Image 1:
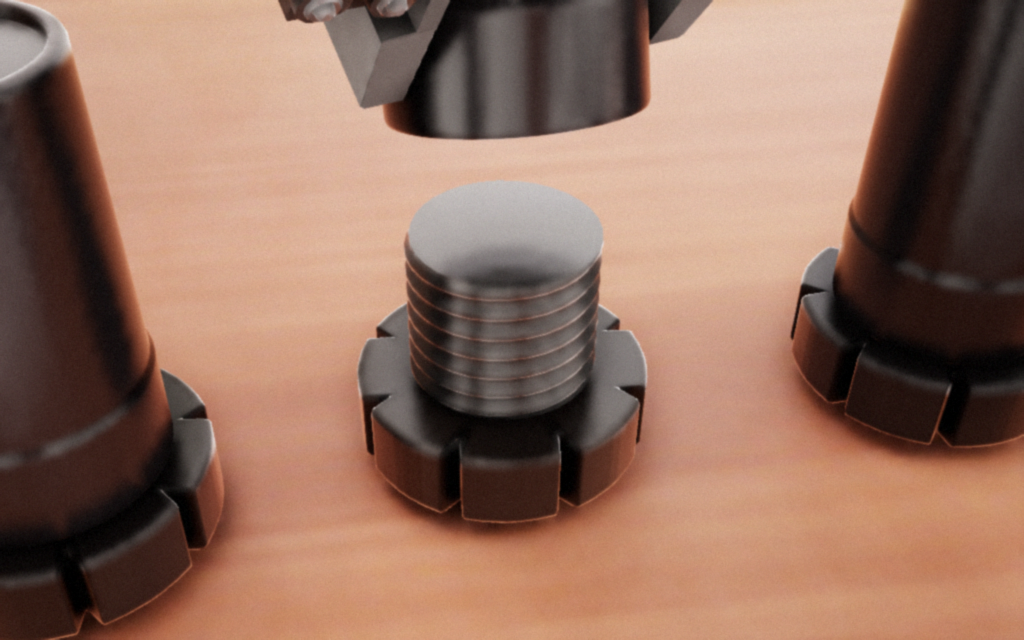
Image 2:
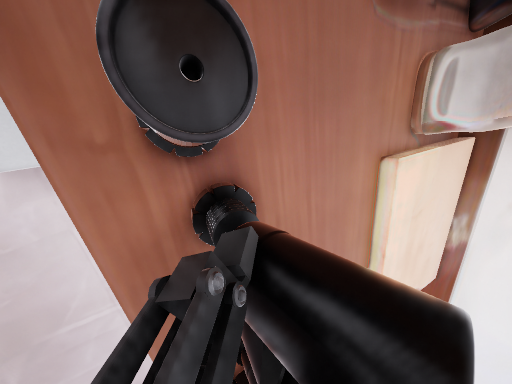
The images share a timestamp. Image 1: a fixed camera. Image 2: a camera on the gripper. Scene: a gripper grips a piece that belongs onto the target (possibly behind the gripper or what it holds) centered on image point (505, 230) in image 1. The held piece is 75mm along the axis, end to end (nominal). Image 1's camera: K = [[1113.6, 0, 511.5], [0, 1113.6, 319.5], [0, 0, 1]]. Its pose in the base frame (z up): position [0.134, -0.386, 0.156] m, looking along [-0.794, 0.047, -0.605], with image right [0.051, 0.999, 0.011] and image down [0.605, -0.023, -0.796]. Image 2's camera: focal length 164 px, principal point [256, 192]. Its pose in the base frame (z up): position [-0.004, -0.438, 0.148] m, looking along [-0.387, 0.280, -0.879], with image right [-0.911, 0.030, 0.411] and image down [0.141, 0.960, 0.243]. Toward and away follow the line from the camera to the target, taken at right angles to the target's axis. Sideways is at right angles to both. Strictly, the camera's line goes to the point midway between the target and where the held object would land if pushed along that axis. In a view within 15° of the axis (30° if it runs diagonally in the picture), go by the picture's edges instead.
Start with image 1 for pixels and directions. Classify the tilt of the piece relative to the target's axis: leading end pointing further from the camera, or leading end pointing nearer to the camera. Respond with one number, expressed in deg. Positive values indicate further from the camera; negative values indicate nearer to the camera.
-15
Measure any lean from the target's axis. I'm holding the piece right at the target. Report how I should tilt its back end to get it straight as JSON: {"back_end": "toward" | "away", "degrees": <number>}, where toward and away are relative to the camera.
{"back_end": "toward", "degrees": 15}
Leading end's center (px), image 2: [248, 258]
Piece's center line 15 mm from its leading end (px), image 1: [509, 15]
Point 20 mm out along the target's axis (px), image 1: [506, 129]
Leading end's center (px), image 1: [517, 110]
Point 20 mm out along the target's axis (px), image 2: [249, 250]
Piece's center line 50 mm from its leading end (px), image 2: [338, 322]
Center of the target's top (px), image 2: [238, 234]
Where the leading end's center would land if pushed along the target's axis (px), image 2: [235, 237]
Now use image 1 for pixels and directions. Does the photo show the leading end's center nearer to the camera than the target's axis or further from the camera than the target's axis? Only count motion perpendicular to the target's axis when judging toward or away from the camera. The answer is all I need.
Nearer
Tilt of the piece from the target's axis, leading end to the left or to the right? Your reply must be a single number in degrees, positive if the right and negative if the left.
5
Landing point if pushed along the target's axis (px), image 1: [515, 237]
